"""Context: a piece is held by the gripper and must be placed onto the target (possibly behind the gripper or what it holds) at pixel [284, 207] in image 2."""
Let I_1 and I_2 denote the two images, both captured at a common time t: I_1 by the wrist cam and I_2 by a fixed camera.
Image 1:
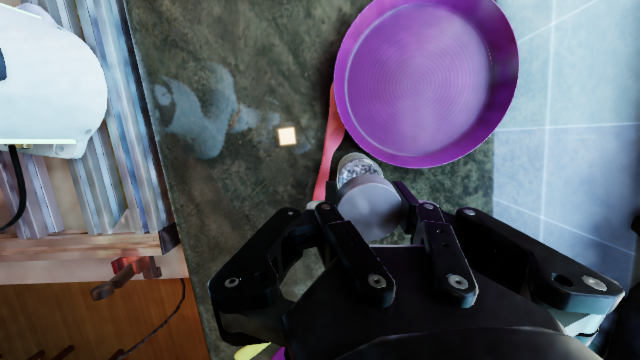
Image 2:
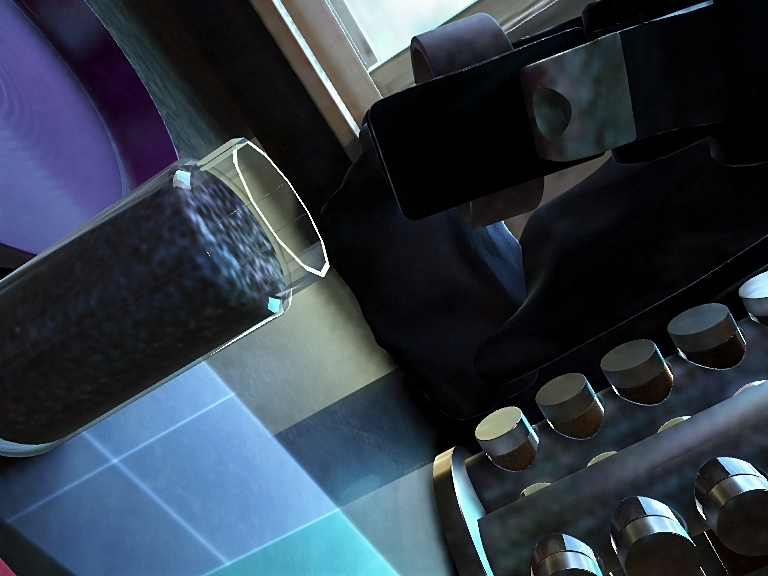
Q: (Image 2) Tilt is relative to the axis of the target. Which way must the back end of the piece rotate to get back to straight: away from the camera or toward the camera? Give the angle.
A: Toward the camera, 5°
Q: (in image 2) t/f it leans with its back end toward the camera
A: false
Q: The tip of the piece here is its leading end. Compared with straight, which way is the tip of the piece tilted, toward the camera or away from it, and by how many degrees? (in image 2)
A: Toward the camera, 5°
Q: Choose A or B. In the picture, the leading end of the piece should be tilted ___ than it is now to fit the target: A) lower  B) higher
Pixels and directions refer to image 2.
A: A
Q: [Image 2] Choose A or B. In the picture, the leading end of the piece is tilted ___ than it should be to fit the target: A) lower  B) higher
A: B
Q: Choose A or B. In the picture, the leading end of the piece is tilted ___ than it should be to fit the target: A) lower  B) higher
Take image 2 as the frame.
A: B
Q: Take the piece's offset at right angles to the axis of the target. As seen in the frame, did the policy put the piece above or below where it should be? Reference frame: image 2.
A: Below
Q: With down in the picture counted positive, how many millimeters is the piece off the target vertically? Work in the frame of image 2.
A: 5.4 mm
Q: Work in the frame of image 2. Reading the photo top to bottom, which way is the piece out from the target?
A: Toward the bottom
